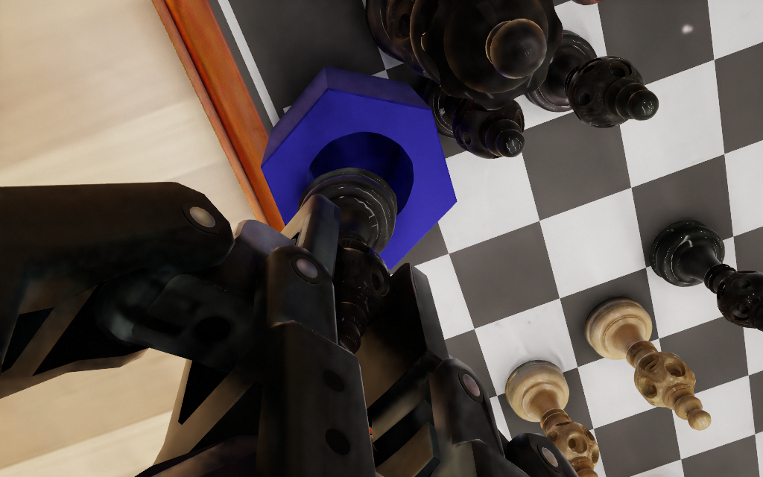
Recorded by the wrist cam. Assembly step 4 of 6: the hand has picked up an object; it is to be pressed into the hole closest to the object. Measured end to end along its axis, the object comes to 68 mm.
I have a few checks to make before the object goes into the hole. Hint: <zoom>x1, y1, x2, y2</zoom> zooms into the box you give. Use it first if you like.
<zoom>160, 80, 510, 430</zoom>
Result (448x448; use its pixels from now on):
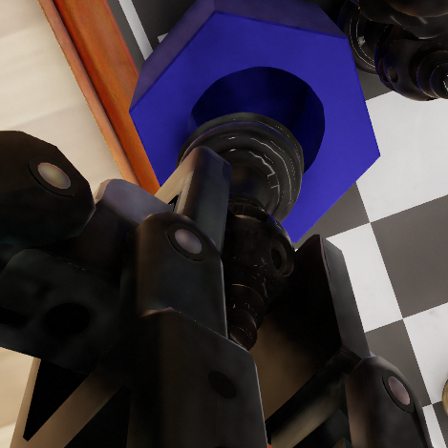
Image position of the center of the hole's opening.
[258, 135]
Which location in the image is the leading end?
[241, 172]
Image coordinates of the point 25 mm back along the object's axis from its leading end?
[239, 218]
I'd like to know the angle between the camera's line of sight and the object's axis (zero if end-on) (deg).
22
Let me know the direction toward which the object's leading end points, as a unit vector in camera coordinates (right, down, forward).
[-0.03, -0.41, 0.91]
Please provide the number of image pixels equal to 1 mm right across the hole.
4.3
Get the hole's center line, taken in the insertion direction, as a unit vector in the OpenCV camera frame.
[-0.10, -0.39, 0.91]
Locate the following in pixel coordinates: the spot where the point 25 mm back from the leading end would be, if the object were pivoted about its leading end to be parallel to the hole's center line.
[248, 216]
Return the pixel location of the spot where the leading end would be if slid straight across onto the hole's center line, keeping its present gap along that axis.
[260, 141]
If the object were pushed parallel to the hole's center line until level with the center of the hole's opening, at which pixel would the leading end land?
[240, 165]
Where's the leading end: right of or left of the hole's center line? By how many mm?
5.4 mm left
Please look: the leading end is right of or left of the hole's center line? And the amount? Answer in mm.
5.4 mm left
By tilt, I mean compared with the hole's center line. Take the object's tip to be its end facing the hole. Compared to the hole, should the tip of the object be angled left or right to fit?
Left.
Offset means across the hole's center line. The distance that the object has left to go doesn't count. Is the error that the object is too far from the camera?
Yes
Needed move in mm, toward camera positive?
6.6 mm
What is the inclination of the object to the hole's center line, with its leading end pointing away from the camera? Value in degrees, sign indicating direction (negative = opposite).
0
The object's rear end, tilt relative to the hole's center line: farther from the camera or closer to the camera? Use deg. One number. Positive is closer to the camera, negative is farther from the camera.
0
